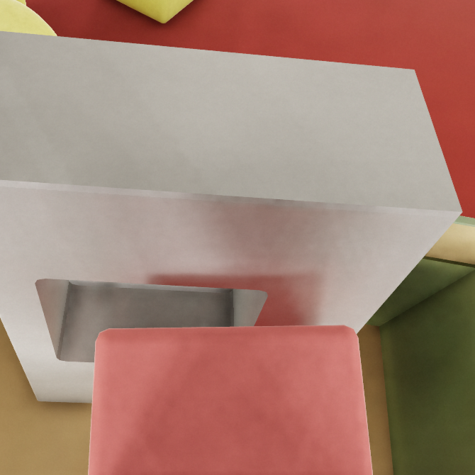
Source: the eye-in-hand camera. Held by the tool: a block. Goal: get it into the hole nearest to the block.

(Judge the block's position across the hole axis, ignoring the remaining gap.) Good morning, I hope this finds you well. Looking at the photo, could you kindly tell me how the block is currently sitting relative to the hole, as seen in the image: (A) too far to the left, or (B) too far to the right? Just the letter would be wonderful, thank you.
B
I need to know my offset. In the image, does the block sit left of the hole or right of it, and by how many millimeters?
Right of it, 22 mm
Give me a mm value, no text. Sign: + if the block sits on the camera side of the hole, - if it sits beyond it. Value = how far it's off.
14
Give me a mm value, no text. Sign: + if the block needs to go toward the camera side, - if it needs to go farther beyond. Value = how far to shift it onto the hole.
-14
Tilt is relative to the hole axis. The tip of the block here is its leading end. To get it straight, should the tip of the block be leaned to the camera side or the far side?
Lean it 16° to the far side.
